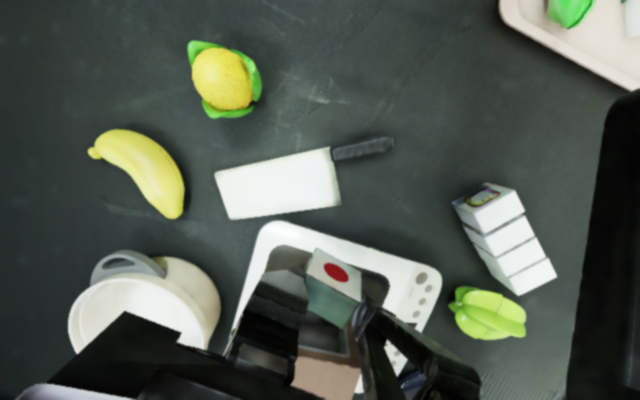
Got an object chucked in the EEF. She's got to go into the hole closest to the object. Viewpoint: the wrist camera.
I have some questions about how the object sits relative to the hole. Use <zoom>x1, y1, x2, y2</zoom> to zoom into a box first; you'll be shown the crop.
<zoom>190, 230, 360, 400</zoom>
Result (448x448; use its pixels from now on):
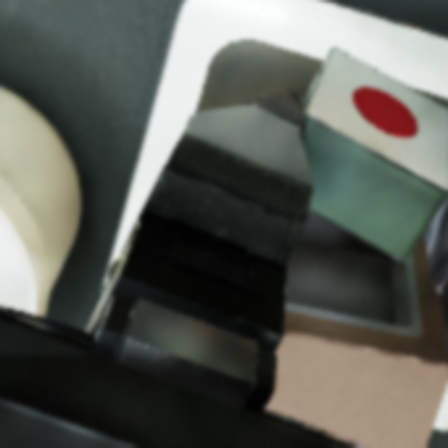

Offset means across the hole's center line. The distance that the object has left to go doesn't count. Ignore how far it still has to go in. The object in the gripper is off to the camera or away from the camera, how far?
To the camera, 9.2 mm.

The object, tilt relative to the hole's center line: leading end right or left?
Left

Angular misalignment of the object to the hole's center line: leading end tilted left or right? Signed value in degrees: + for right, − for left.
-13

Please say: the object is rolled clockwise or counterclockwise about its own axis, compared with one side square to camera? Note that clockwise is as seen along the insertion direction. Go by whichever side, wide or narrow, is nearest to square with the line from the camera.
Counterclockwise

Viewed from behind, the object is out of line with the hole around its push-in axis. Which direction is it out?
Clockwise

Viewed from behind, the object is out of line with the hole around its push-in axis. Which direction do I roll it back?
Counterclockwise

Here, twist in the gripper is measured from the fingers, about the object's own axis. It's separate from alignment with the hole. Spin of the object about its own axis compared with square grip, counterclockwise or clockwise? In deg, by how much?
Clockwise, 9°

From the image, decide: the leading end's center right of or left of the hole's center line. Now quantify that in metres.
Left, 0.0044 m

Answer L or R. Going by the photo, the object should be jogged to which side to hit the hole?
R

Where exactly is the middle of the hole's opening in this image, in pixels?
[340, 257]

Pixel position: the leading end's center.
[346, 177]

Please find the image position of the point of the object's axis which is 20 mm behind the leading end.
[382, 116]

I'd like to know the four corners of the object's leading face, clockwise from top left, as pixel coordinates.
[298, 106], [414, 169], [406, 267], [261, 187]

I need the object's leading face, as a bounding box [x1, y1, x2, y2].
[261, 106, 414, 267]

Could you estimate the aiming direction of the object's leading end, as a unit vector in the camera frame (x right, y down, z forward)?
[-0.44, 0.86, 0.26]

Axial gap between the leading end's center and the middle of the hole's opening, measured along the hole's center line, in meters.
0.0306 m

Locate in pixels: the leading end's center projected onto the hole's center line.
[367, 163]
